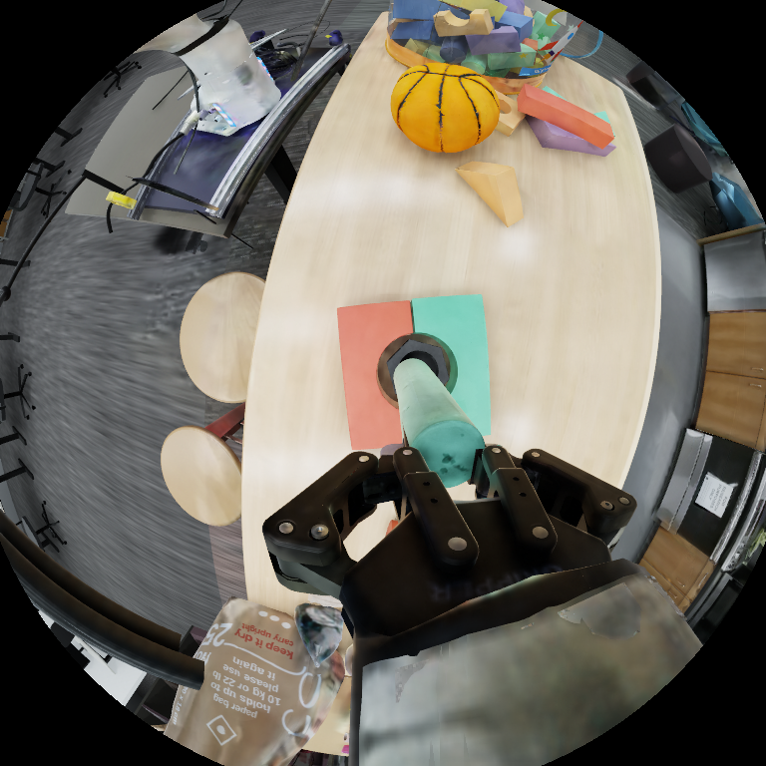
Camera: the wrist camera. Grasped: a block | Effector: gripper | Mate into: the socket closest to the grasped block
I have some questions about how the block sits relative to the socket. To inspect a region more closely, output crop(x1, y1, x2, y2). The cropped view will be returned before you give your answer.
crop(350, 330, 450, 430)
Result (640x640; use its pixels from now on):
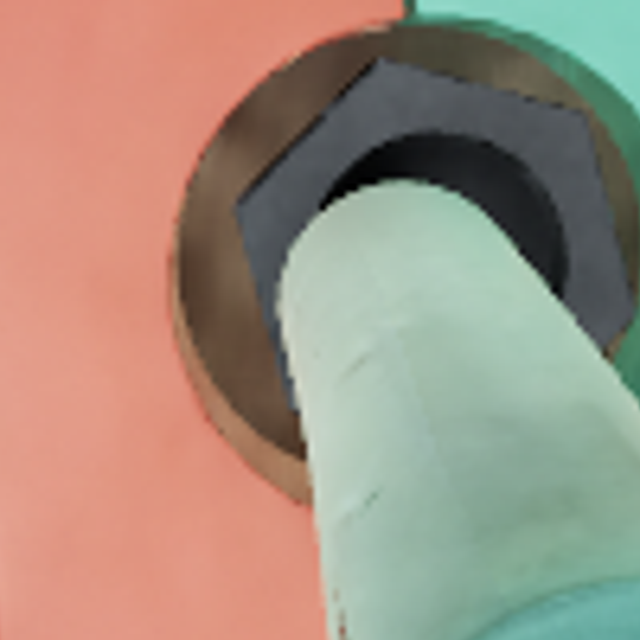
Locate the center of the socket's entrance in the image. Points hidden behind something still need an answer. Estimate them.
(438, 262)
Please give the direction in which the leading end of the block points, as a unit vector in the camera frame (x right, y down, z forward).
[-0.01, -0.26, 0.97]
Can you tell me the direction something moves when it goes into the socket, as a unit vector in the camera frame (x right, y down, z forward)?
[0.02, -0.11, 0.99]
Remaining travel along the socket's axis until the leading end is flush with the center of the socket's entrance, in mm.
Unclear from nearly end-on: probably 0 to 19 mm. A side view would settle it.
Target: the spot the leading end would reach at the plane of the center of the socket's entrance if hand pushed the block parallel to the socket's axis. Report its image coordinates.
(395, 294)
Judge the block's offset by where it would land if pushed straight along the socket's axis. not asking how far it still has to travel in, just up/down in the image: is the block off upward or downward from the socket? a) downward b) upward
a
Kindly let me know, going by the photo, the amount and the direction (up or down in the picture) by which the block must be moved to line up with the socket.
Up, 5.2 mm
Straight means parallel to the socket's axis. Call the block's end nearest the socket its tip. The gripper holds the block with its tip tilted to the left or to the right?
The tip is tilted to the left.
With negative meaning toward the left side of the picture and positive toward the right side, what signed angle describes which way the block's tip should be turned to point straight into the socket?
+2°
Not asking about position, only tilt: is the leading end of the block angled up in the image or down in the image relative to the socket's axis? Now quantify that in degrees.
9° up
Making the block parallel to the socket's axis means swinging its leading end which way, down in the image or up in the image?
Down
